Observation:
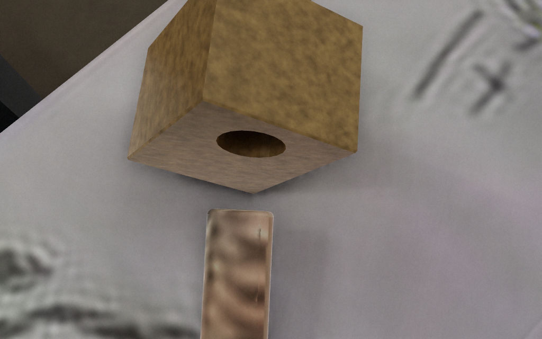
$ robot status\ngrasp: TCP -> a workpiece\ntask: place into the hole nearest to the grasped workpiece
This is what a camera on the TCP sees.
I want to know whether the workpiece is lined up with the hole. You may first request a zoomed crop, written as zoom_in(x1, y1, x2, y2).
zoom_in(130, 59, 410, 339)
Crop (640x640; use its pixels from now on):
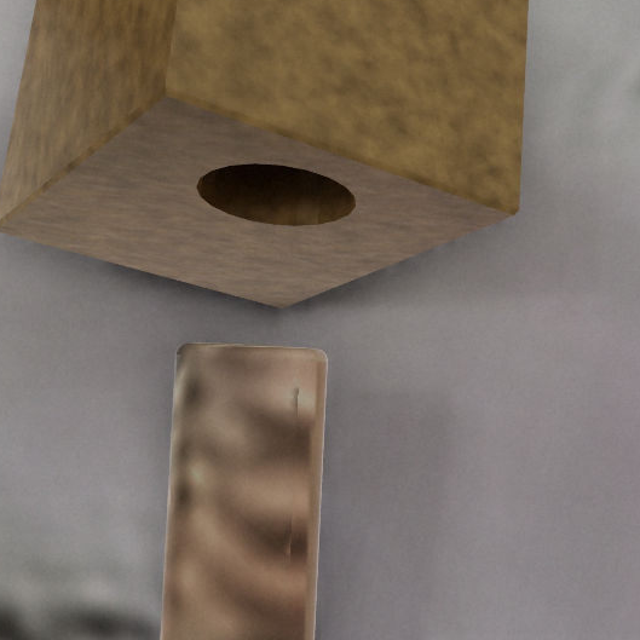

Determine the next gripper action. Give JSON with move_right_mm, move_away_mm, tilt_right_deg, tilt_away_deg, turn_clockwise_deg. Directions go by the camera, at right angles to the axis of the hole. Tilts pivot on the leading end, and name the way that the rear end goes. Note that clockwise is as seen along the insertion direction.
{"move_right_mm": 0.6, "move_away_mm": 0.3, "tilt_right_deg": -4, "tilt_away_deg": -16, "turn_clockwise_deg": 0}
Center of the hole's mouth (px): [276, 196]
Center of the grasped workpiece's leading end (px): [252, 345]
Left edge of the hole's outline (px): [196, 187]
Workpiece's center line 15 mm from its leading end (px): [243, 512]
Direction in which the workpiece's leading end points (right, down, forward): [0.05, -1.00, 0.06]

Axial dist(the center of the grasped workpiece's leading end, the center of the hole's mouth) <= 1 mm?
No
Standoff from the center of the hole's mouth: 14.8 mm
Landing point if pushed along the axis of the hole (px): [270, 194]
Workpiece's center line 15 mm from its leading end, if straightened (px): [233, 512]
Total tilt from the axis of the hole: 16 deg
